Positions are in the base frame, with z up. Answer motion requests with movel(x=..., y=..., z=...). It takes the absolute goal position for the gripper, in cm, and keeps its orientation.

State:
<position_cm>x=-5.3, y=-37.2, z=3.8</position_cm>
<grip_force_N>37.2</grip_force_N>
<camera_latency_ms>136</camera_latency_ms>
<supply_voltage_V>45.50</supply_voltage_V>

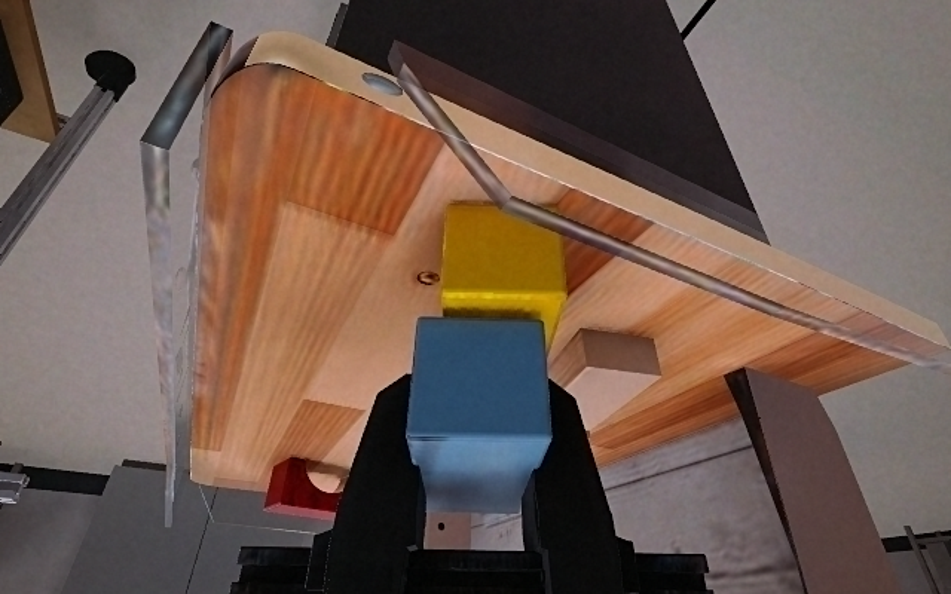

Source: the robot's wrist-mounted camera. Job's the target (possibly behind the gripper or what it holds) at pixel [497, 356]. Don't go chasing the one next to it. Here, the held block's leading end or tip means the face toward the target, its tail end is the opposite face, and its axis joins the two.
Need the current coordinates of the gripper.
x=-5.3, y=-37.2, z=3.8
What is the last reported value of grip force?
37.2 N
